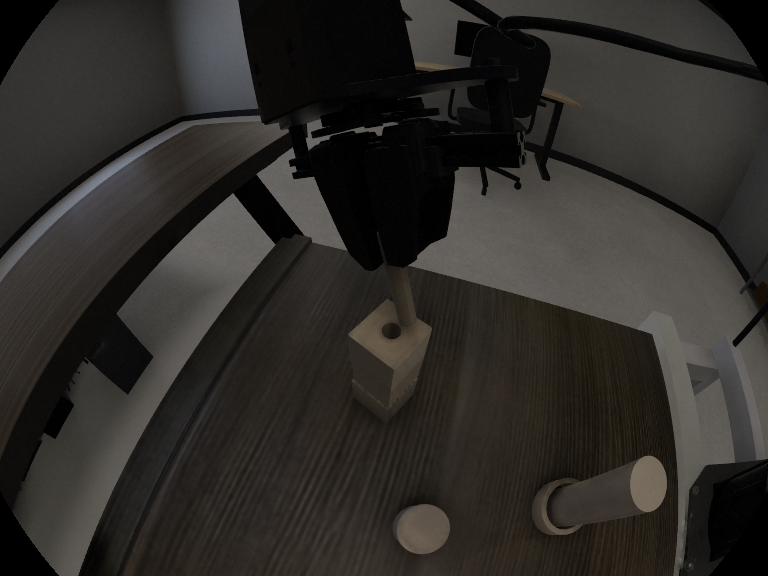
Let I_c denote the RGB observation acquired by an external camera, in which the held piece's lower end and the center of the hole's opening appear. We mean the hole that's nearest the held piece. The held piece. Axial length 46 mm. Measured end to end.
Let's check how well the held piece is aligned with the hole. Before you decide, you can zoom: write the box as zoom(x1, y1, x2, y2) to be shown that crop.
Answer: zoom(340, 250, 450, 360)
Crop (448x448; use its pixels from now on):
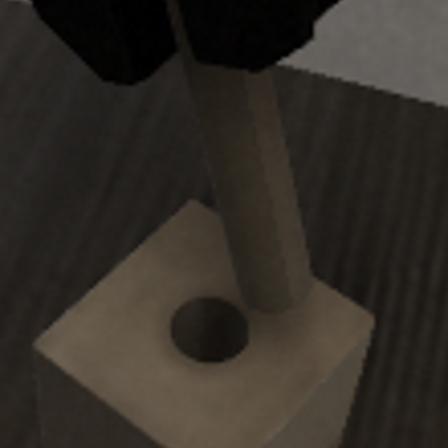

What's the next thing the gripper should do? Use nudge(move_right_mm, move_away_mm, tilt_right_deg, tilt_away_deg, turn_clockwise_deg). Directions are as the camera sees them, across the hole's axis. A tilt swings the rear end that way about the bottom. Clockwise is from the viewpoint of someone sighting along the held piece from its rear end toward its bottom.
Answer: nudge(-7.0, -2.9, 17, -11, 0)

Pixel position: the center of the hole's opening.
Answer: (210,329)

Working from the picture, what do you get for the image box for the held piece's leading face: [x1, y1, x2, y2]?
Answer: [240, 265, 313, 314]

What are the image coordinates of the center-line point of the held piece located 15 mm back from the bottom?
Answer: (253,185)

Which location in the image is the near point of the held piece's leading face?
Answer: (271,314)

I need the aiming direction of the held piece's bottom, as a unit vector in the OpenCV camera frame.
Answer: [0.22, 0.81, 0.54]

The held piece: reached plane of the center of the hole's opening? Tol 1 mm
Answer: no

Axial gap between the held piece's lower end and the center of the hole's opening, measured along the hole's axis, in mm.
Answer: 5.6 mm

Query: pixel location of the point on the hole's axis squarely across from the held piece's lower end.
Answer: (213,301)

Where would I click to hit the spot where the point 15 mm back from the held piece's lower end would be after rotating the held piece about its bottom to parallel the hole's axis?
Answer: (291,205)

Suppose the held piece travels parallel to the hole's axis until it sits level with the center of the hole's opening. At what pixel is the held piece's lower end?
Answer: (271,317)

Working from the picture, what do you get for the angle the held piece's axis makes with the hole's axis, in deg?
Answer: 20
